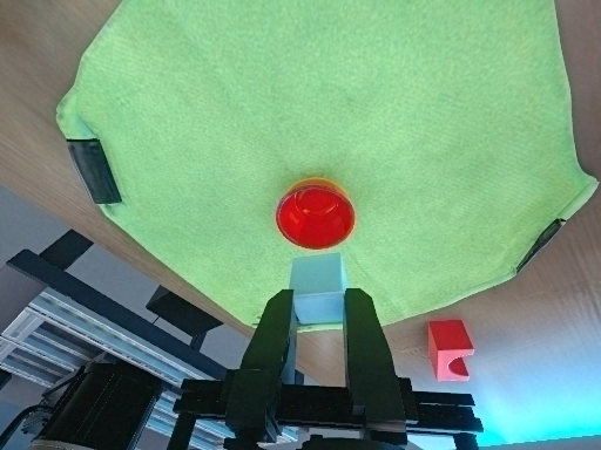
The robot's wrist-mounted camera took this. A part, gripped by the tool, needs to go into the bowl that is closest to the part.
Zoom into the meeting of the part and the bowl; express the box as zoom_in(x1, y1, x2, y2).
zoom_in(230, 140, 400, 310)
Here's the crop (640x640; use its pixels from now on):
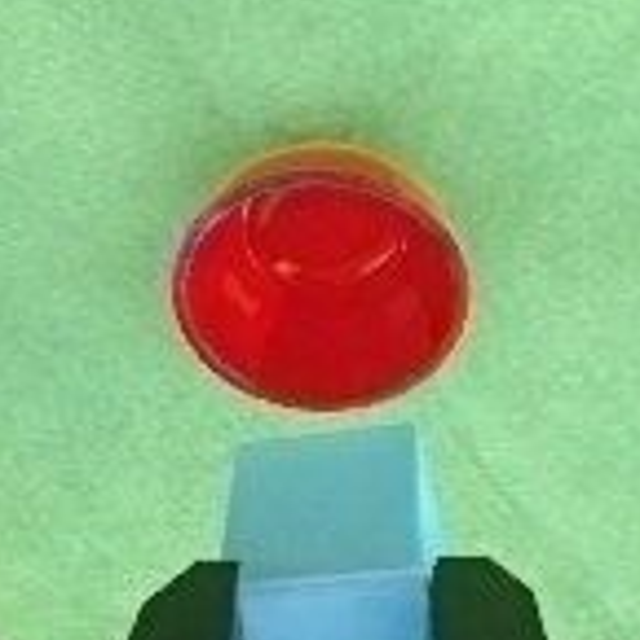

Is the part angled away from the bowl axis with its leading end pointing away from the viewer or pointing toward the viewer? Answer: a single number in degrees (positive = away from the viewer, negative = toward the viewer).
-4

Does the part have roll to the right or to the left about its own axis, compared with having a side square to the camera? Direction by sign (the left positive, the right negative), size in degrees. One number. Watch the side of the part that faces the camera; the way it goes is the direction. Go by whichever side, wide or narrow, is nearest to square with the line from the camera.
13

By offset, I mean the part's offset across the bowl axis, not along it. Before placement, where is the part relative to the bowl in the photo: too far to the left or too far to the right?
It's too far to the right.

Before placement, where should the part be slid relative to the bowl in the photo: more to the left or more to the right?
It should be slid more to the left.

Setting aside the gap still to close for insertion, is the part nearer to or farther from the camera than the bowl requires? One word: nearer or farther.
farther

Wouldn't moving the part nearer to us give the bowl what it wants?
Yes
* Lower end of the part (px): [341, 486]
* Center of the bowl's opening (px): [318, 303]
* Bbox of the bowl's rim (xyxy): [186, 186, 454, 403]
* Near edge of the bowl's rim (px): [325, 186]
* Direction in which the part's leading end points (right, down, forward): [0.08, -0.65, 0.75]
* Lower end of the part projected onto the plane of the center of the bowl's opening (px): [348, 344]
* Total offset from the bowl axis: 9.5 mm
